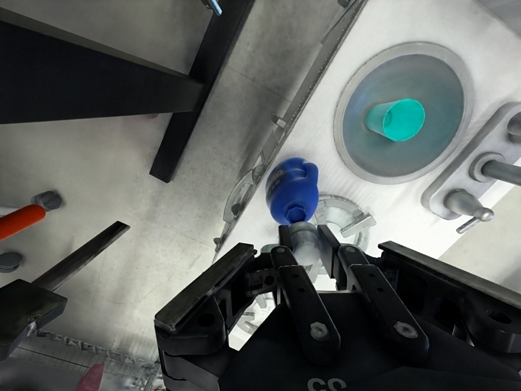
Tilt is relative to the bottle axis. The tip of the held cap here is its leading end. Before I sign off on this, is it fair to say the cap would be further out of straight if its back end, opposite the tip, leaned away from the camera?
Yes
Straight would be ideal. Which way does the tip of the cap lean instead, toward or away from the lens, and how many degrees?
Toward the lens, 5°
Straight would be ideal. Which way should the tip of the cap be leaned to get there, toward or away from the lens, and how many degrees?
Away from the lens, 5°
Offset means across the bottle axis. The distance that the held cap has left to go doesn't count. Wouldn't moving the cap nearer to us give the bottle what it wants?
No
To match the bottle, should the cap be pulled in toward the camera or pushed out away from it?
Pushed out
